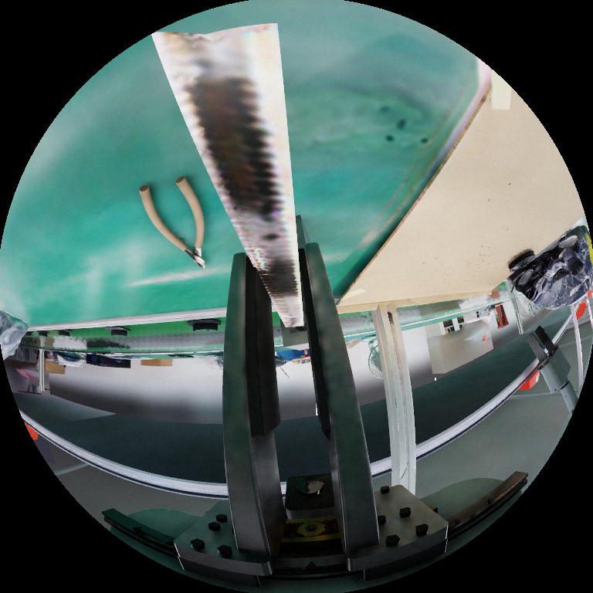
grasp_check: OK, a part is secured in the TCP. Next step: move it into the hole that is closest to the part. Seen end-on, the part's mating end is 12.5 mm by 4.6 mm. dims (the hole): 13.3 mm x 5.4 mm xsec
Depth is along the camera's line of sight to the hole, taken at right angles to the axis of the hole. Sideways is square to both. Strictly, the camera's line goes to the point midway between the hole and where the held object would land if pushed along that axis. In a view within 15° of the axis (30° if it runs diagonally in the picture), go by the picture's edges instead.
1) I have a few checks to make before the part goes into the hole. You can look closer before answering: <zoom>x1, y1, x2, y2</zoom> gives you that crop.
<zoom>230, 280, 330, 380</zoom>
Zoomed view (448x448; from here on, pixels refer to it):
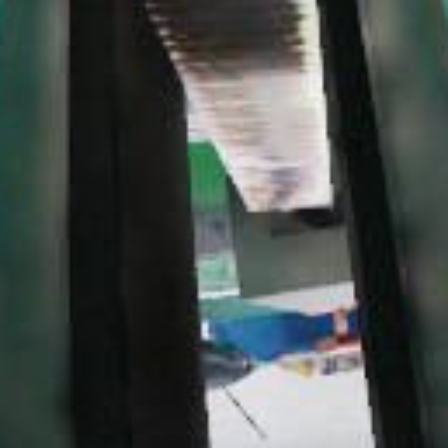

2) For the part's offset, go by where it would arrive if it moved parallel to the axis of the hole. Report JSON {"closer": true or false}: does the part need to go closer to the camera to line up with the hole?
{"closer": true}

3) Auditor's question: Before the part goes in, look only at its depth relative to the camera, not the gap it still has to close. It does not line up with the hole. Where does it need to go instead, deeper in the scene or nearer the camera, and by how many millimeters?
Nearer the camera, 3.6 mm

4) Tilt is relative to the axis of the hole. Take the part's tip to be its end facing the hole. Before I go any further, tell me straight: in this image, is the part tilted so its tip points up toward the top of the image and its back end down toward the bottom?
No

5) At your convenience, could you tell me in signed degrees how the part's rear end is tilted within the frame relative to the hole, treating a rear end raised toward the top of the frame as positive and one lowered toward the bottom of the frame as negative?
+10°

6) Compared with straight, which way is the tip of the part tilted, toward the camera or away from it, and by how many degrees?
Away from the camera, 8°

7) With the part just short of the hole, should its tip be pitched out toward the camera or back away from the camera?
Out toward the camera

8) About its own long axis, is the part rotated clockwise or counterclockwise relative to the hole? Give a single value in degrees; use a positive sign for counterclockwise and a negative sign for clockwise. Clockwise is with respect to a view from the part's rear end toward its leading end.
-1

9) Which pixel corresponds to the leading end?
[289, 193]

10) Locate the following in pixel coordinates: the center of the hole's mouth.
[311, 213]

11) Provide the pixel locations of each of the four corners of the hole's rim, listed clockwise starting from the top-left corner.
[266, 203], [352, 187], [357, 222], [271, 238]

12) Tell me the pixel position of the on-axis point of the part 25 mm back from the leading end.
[277, 143]

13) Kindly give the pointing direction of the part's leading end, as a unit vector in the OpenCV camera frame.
[0.05, 0.36, 0.93]

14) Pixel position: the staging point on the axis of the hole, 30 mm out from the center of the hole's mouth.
[248, 177]

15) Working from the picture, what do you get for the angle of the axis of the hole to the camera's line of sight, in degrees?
17

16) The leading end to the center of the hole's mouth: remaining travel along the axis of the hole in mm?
2.7 mm

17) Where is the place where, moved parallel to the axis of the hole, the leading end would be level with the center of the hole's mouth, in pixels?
[294, 196]

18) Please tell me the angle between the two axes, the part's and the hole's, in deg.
13
